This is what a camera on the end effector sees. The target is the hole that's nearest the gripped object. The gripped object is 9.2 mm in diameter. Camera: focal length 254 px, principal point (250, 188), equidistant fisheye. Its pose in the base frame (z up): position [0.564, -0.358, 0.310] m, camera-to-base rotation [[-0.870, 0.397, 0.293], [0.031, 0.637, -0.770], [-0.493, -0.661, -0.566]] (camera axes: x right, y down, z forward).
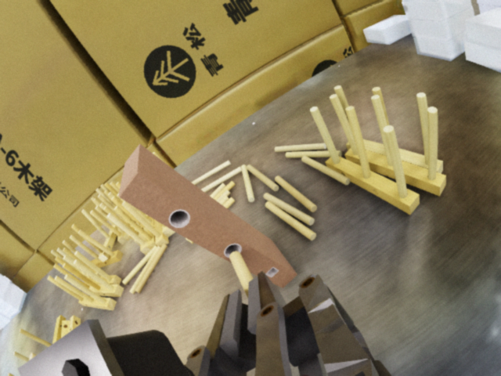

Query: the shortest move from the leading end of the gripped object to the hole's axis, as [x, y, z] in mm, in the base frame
[-0.8, -0.3, 1.9]

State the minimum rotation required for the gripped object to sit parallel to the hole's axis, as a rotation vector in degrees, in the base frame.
[-1, 0, 1]

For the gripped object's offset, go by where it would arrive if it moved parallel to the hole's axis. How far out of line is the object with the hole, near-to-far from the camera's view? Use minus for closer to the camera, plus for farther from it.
+2 mm

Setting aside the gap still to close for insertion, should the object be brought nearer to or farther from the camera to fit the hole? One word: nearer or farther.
nearer
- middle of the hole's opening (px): (232, 250)
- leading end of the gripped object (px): (234, 255)
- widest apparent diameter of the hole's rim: 16 px
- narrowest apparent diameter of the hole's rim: 11 px
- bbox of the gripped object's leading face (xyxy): [229, 250, 240, 259]
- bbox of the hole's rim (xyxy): [225, 244, 240, 256]
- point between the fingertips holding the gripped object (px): (252, 297)
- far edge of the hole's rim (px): (235, 255)
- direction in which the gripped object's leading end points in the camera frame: [-0.35, -0.43, 0.83]
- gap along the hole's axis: 3 mm
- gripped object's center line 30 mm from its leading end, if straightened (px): (248, 281)
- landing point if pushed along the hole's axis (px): (233, 252)
